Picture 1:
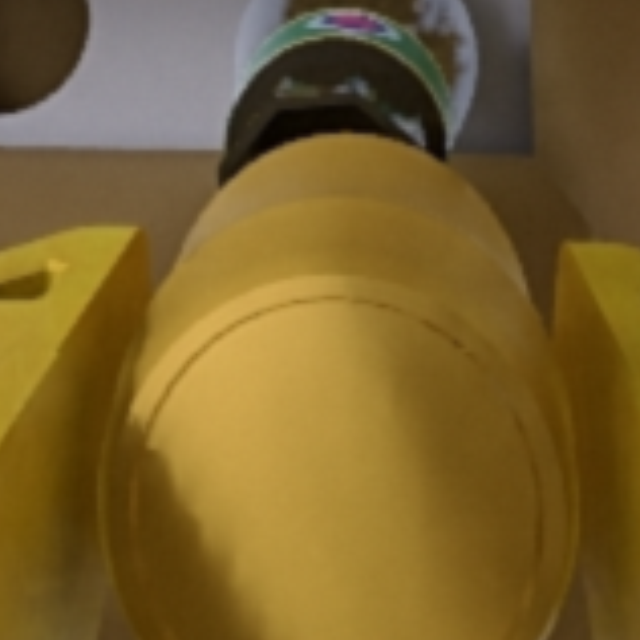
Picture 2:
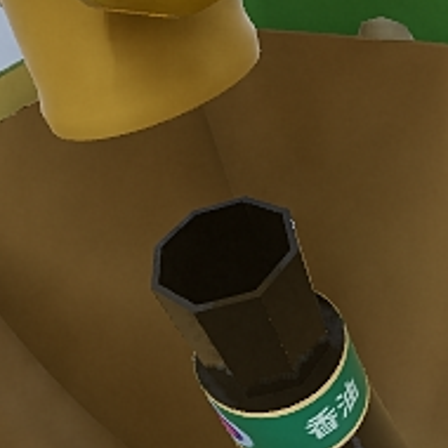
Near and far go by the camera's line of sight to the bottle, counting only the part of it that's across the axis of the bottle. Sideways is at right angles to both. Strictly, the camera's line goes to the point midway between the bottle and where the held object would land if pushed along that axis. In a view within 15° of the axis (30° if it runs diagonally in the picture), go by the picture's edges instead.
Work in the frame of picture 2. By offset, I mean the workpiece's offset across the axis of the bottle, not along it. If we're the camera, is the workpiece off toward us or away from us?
away from us
